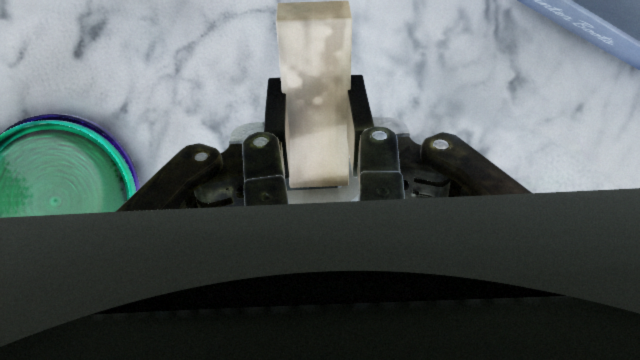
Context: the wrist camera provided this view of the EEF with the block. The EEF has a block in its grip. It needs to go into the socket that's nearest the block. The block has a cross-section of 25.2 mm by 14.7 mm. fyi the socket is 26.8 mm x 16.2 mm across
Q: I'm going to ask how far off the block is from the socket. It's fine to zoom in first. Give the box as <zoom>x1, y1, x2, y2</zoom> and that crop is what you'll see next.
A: <zoom>160, 0, 480, 320</zoom>
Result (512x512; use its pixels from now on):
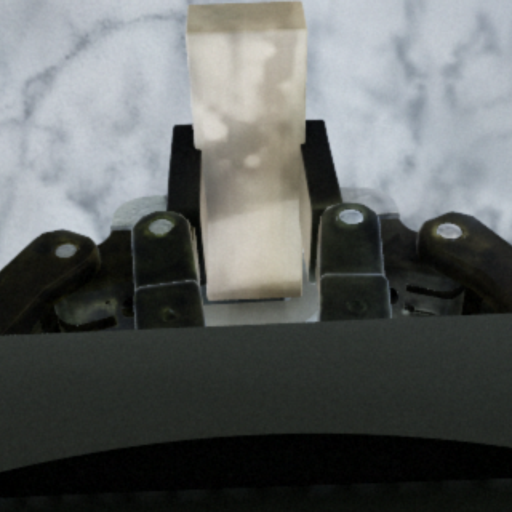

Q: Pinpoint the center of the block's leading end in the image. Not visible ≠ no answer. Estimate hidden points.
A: (253, 281)

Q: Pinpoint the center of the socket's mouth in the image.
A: (239, 284)

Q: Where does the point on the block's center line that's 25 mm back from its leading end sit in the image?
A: (251, 207)

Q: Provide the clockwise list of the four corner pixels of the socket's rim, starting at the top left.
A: (190, 270), (285, 265), (290, 300), (190, 305)

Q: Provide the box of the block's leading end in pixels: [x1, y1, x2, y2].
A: [207, 262, 302, 301]

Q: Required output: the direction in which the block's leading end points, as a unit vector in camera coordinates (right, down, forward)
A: [0.02, 0.74, 0.67]

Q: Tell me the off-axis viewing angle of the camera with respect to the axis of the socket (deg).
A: 53.3

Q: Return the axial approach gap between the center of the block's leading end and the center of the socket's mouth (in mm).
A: 1

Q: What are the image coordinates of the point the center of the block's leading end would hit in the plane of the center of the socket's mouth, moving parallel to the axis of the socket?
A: (254, 285)

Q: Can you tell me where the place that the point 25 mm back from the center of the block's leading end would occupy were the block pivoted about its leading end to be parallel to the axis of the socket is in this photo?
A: (251, 202)

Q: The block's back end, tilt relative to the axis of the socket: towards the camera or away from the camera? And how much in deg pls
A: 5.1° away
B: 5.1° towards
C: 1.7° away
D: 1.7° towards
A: B

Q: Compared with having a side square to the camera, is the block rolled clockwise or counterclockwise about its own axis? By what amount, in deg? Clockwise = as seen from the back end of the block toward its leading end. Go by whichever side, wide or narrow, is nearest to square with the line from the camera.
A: 0.6° counterclockwise
